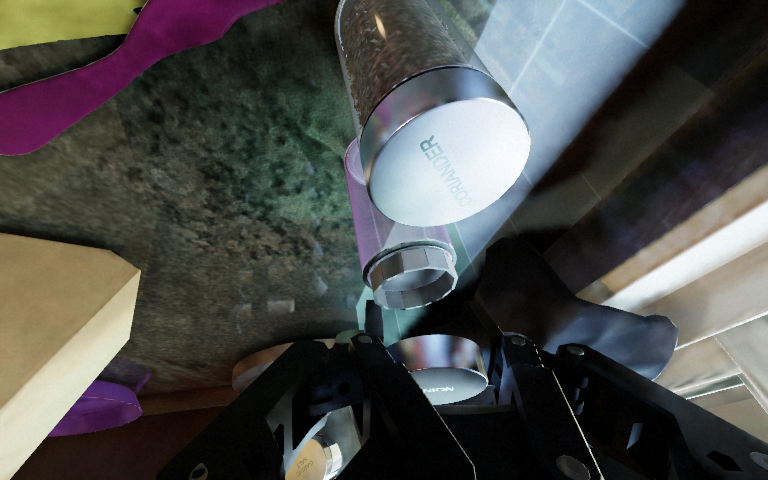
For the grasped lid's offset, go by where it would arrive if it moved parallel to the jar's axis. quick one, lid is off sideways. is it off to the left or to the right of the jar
to the left
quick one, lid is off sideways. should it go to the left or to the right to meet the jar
to the right
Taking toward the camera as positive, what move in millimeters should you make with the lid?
14.3 mm
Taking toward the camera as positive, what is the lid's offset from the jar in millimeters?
-14.3 mm
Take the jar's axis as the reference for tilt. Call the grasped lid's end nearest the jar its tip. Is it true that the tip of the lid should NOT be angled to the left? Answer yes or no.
no
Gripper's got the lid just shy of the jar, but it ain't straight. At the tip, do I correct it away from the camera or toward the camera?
Toward
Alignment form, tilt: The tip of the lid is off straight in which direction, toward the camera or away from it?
The tip is off straight by 7.8° away from the camera.
